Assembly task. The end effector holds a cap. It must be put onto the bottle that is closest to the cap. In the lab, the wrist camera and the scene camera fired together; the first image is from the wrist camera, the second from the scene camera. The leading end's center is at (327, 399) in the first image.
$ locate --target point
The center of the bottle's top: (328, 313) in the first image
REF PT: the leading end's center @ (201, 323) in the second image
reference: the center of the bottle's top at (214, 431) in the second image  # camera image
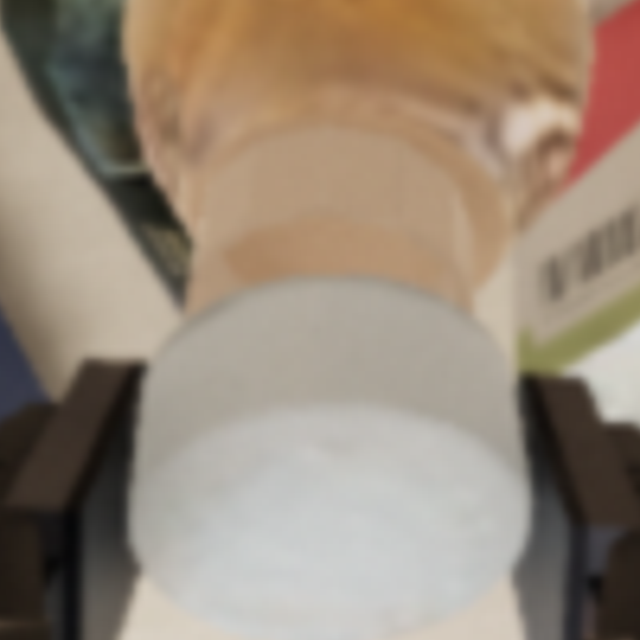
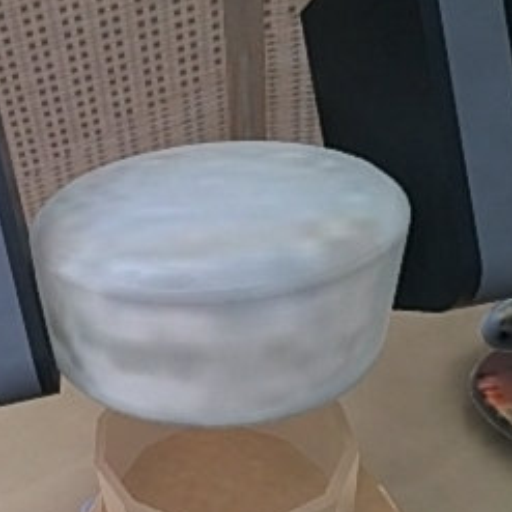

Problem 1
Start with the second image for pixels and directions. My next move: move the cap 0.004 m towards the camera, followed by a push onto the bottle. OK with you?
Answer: Not yet. Swing the cap's tail end 5° left, pivoting on its leading end. Then make that move, and push it straight on.
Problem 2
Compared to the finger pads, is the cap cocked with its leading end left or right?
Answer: Left
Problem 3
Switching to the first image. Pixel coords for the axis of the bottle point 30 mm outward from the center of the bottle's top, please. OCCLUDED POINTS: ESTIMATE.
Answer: (311, 542)
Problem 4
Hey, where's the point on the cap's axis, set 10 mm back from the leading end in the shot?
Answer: (329, 480)
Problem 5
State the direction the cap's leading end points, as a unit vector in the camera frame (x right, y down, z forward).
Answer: [-0.04, -0.59, 0.81]
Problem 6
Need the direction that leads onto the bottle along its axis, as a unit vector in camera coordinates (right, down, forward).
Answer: [0.04, -0.58, 0.81]
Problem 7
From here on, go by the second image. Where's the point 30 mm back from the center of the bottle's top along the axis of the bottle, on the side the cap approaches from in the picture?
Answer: (192, 230)
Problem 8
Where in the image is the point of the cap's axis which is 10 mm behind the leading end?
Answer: (200, 252)
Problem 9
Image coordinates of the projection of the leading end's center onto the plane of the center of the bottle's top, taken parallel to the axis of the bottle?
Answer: (211, 413)
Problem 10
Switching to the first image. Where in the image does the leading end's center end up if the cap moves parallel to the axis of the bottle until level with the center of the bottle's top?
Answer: (335, 291)
